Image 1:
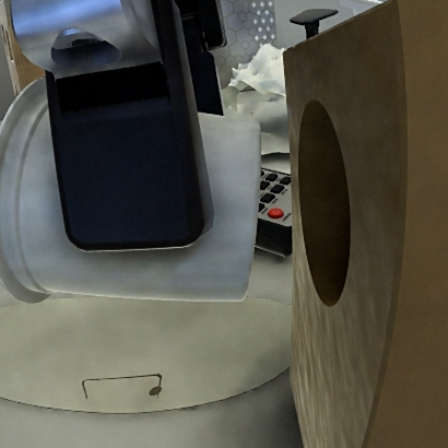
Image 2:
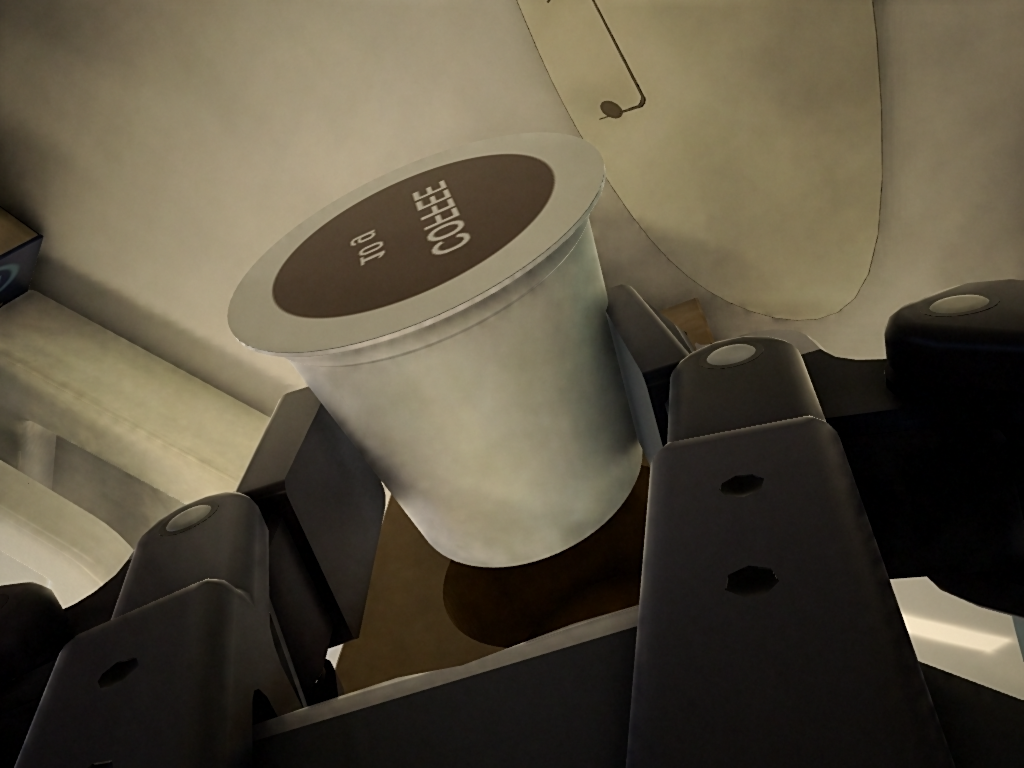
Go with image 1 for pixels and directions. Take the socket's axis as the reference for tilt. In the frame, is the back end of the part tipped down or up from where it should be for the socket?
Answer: up
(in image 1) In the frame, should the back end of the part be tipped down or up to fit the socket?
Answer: down
